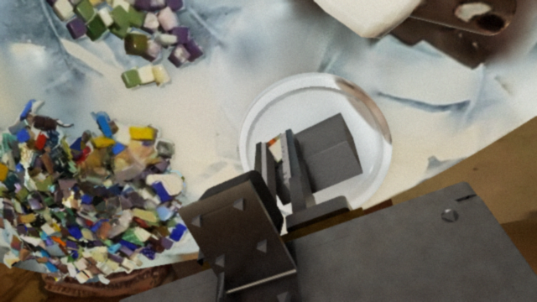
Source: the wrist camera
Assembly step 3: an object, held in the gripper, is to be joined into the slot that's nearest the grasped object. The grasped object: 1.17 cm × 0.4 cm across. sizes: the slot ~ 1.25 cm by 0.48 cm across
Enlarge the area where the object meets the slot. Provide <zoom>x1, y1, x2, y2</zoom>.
<zoom>230, 110, 330, 210</zoom>
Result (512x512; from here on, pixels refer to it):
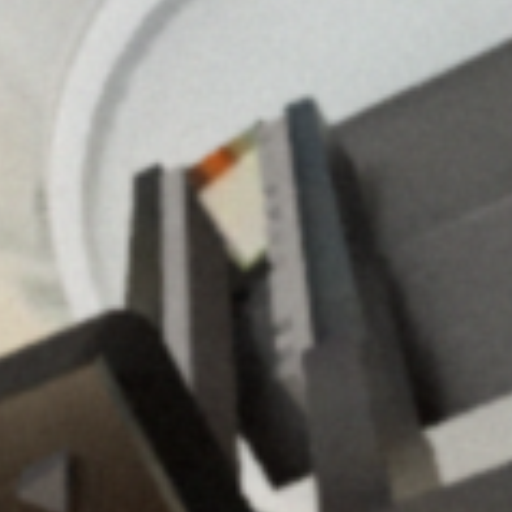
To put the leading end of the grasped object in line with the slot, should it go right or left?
left
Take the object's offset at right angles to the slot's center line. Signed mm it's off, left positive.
-3.0 mm
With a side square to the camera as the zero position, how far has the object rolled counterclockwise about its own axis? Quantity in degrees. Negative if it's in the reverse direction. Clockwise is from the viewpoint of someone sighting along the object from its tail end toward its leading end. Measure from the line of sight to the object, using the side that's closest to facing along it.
7
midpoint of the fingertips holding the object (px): x=244, y=173
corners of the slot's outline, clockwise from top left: x=232, y=293, x=320, y=253, x=316, y=269, x=227, y=309
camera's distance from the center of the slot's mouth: 20.7 cm
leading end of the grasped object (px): x=277, y=237
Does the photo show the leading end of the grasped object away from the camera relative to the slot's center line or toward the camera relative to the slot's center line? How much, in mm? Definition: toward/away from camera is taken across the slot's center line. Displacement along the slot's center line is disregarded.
2.3 mm away
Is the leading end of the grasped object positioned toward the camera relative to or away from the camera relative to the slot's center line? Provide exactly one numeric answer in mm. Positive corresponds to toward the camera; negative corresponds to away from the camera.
-2.3
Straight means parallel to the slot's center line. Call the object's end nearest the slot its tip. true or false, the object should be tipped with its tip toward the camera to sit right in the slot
true
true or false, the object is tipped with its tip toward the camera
false
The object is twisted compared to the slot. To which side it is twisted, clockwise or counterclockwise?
Counterclockwise
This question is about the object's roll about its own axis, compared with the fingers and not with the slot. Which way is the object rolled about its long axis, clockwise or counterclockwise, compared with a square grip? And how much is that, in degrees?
22° counterclockwise
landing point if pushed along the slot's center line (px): x=292, y=264
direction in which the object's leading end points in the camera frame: [0.44, 0.73, 0.52]
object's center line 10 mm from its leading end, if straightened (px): x=238, y=169
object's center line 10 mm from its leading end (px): x=242, y=178
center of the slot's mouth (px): x=273, y=281
